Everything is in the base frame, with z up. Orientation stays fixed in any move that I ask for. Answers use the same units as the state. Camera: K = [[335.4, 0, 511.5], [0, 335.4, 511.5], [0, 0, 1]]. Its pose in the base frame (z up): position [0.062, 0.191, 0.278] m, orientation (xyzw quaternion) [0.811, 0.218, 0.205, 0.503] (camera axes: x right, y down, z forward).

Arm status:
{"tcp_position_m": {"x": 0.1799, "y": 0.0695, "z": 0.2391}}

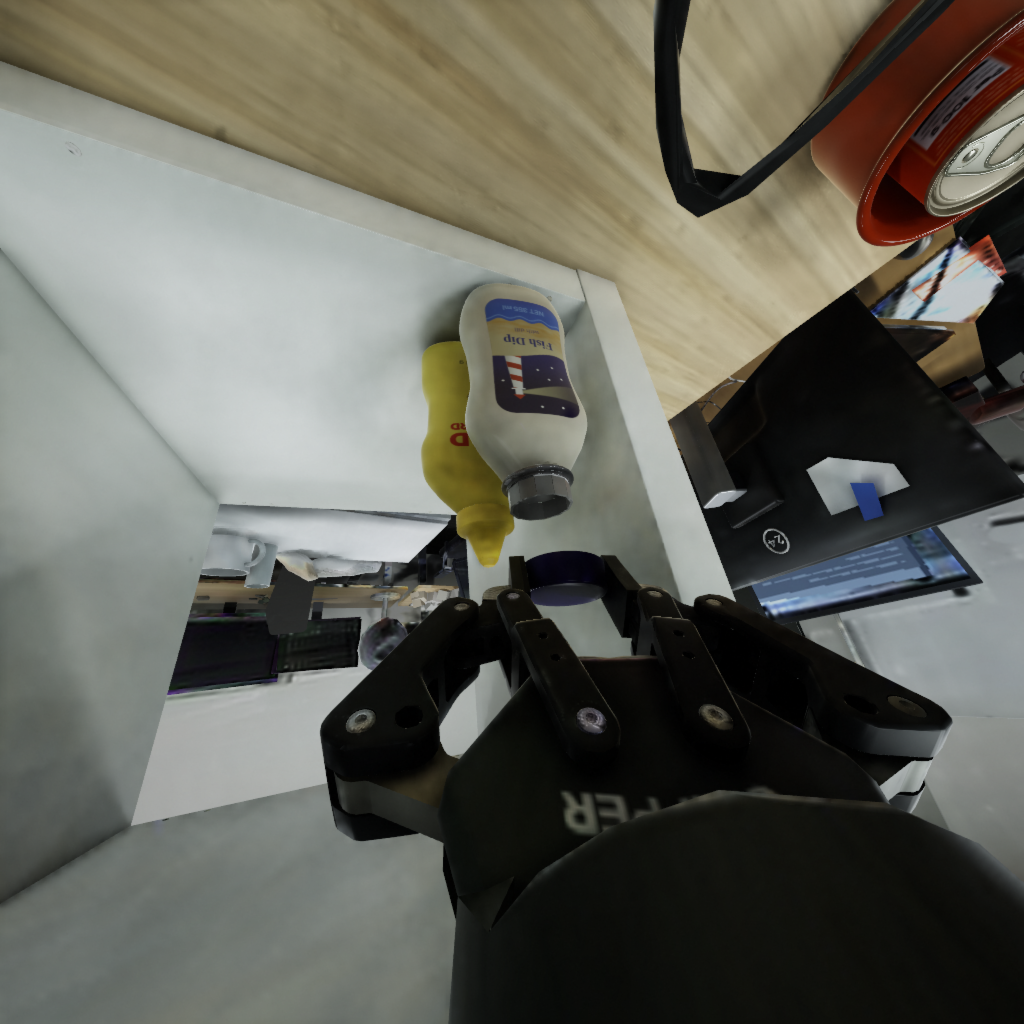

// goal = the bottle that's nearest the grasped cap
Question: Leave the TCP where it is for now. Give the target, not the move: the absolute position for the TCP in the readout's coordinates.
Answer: {"x": 0.1799, "y": 0.0695, "z": 0.2391}
